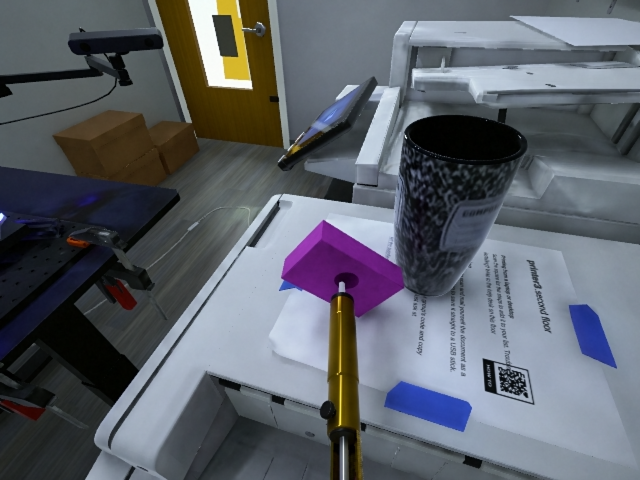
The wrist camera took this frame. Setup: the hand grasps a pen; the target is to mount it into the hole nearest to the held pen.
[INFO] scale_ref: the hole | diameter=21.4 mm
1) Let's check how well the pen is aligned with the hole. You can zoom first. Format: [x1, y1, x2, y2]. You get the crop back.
[290, 250, 390, 350]
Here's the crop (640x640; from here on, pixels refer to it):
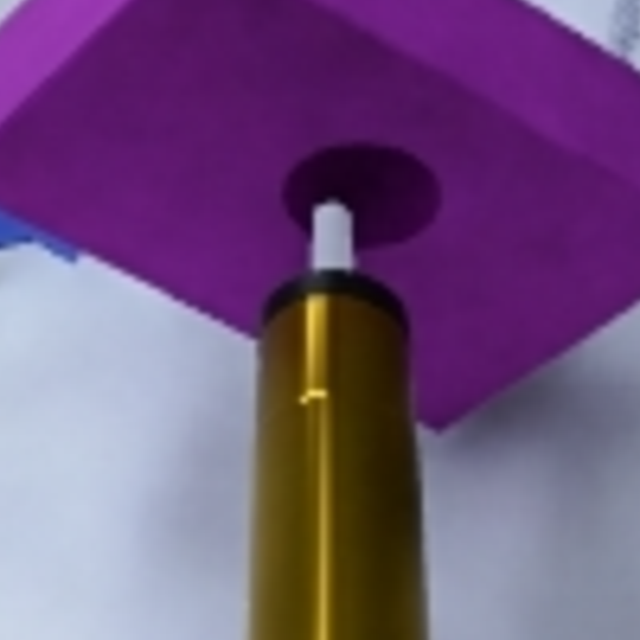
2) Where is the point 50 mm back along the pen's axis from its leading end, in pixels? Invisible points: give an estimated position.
(335, 510)
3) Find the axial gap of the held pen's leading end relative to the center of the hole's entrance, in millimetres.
3.1 mm
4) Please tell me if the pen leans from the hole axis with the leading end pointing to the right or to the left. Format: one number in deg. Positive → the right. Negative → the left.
-1
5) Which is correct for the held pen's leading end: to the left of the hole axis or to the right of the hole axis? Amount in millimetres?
Left, 4.0 mm
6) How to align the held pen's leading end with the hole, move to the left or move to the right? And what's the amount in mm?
Right, 4.0 mm
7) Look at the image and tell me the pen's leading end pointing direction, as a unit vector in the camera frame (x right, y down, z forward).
[0.05, -0.54, 0.84]
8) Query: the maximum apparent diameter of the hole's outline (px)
160 px
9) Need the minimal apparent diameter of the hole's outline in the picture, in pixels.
104 px
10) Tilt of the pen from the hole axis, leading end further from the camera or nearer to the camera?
Further
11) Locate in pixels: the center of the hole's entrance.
(362, 197)
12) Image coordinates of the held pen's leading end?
(331, 216)
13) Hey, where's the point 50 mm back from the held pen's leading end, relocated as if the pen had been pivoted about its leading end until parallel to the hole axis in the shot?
(324, 552)
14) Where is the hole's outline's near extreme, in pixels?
(363, 143)
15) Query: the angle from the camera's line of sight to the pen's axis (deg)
41°
